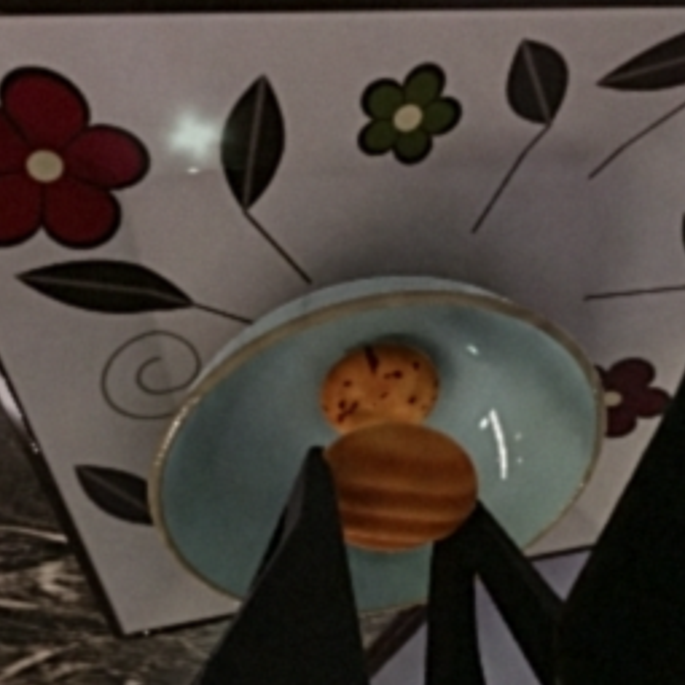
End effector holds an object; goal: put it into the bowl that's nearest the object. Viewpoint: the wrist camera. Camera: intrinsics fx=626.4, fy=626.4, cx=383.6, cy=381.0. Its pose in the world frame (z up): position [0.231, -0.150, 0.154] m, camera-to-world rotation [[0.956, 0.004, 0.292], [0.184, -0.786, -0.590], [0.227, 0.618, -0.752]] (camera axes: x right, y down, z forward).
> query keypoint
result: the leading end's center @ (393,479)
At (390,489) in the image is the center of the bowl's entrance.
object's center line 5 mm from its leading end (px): (394,495)
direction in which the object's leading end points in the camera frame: [-0.03, -0.62, 0.78]
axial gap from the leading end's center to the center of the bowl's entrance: 12 mm
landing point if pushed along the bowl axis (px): (382,445)
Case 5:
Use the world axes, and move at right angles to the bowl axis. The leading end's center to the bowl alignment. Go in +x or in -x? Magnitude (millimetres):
6 mm +x
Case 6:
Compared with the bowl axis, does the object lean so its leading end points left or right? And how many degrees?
11° right
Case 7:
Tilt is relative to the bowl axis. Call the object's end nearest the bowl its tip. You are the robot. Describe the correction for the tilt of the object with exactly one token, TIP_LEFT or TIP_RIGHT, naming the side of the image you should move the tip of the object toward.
TIP_LEFT
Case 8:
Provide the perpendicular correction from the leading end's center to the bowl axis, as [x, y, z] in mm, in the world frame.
[5.5, -16.9, 0.0]
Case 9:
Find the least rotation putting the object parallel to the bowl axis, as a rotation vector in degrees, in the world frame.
[-1, 12, 0]
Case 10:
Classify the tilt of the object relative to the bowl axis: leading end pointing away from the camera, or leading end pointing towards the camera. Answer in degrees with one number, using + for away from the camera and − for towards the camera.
3
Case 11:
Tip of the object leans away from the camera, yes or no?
Yes
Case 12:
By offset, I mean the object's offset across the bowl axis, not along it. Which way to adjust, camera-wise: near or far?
Far.
